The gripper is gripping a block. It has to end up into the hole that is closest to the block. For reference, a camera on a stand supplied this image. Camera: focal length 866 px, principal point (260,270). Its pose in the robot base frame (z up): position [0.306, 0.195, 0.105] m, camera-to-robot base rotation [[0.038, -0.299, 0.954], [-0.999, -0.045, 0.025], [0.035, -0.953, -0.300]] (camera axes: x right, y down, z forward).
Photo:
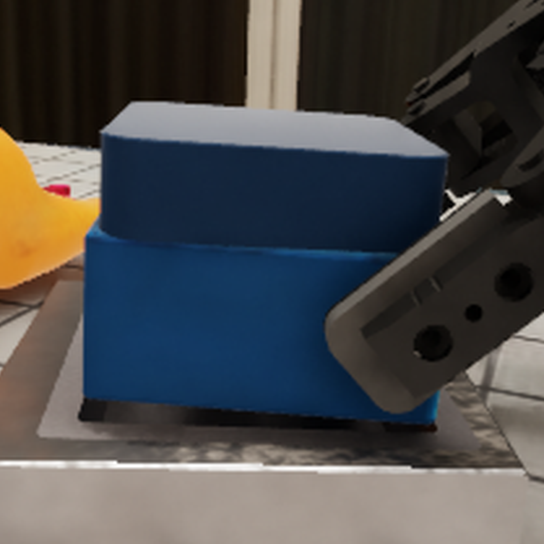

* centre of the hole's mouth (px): (250,357)
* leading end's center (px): (255,349)
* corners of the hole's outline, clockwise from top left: (114,302), (380,308), (437,432), (64,425)
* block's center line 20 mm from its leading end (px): (261,262)
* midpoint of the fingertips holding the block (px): (330,305)
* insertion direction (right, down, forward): [-0.04, 0.95, 0.30]
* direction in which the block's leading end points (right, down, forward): [-0.07, 0.96, 0.28]
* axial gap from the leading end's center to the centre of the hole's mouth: 4.7 mm
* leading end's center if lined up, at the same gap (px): (250,338)
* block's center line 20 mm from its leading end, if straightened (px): (258,262)
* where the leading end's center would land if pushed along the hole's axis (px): (254,369)

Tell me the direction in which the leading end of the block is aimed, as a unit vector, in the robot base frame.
[-0.02, 0.03, -1.00]

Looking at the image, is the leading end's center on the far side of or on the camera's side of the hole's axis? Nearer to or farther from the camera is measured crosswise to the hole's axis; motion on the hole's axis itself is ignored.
camera's side

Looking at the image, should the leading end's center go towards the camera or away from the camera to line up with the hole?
away

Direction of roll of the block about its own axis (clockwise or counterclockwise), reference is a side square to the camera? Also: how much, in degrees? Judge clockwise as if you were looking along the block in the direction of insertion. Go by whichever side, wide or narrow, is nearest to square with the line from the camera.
1° counterclockwise

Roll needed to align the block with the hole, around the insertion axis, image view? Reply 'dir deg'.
ccw 2

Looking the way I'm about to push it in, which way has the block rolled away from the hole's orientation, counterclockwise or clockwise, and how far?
Clockwise, 2°.

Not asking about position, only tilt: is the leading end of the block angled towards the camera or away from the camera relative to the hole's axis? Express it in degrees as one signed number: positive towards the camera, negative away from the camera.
1

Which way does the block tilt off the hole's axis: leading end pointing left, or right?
left

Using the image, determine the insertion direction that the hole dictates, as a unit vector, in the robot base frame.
[0.00, 0.00, -1.00]
